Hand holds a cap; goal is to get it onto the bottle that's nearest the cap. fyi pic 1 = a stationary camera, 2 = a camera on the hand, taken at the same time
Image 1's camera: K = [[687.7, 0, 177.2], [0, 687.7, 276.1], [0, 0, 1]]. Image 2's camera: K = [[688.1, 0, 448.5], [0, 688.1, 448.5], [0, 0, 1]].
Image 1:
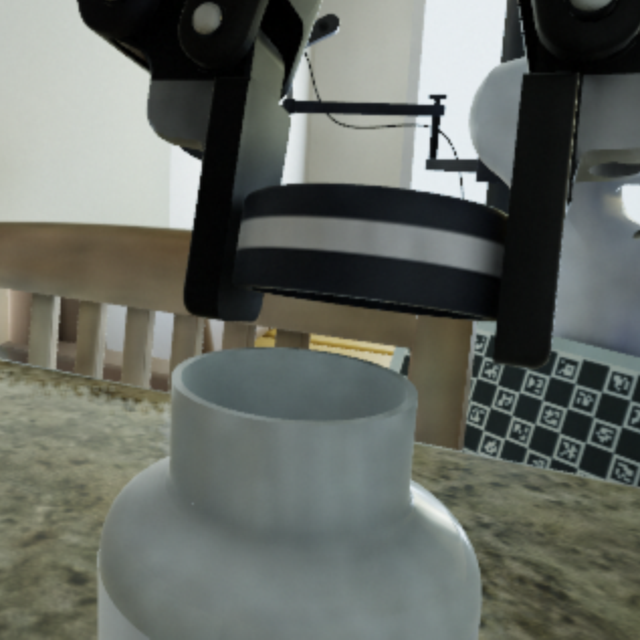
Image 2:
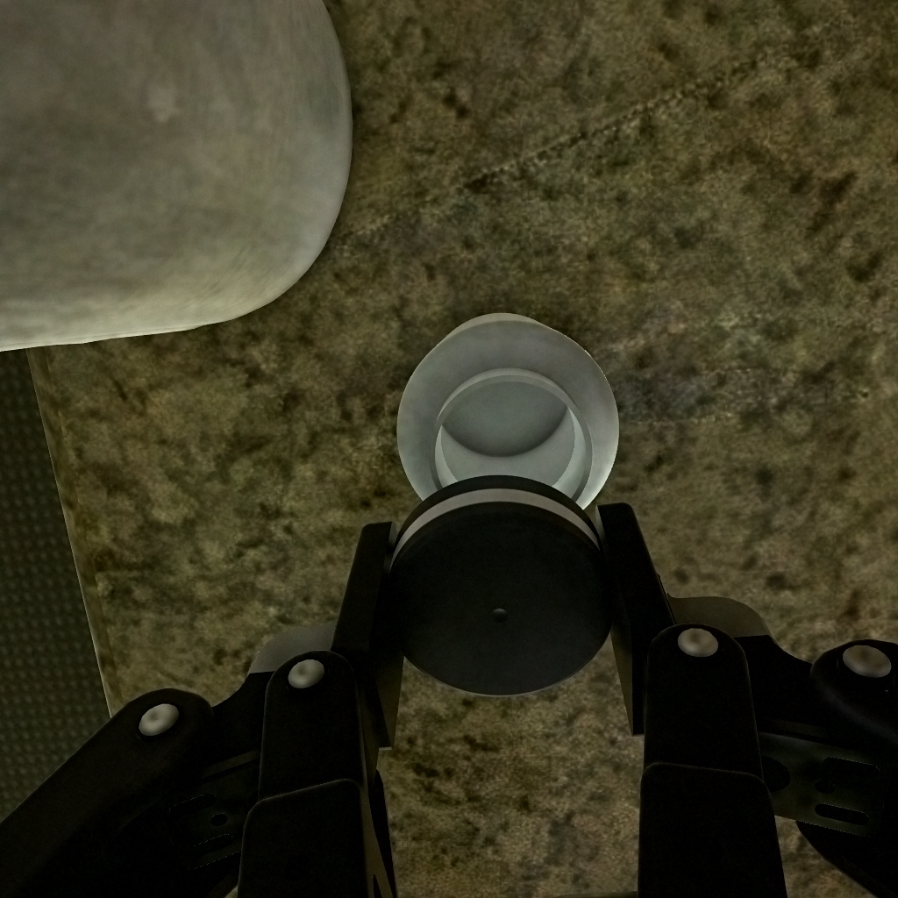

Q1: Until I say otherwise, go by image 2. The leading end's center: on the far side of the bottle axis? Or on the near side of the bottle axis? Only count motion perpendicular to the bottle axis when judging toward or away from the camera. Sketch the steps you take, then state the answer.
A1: Image 2: leading end at (497, 565), bottle at (509, 456)
Image 1: leading end at (361, 303), bottle at (291, 379)
Let g be the gap along the axis, d the offset away from image 2's camera, and s the offset to the right in image 2
s ≈ -4.0 mm
In image 2 it looks 20.2 mm out along the axis: 0.23 g + 0.97 d + 0.06 s = 20.2
In image 1 it looks 12.1 mm out along the axis: 0.95 g + 0.29 d + 0.1 s = 12.1
Solving: g = 7.3 mm, d = 19.4 mm
Answer: Far side

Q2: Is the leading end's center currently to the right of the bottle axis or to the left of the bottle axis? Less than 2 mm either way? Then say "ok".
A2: Left

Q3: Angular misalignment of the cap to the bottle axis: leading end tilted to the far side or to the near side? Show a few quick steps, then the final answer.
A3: Leading end at (497, 565)
10 mm back along its center line: (498, 599)
If it were straight, that would be at (498, 587)
The difference has a component of 12.6 px to the far side
At about 5.29 px/mm, that's 12.6 / 5.29 = 2.4 mm
Its rear end leans asin(2.4 / 10) = 14° that way, so its leading end points to the near side
Answer: Near side
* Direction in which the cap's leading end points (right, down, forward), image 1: [-0.14, 0.99, -0.04]
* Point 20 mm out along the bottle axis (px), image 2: (513, 484)
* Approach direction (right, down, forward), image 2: [0.06, -0.22, 0.98]
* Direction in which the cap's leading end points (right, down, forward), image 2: [0.04, -0.44, 0.90]
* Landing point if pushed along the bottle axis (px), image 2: (496, 551)
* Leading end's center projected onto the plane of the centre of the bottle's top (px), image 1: (358, 350)

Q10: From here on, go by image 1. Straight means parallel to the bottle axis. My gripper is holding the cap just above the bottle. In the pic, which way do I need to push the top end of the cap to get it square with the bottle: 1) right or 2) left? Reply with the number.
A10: 2
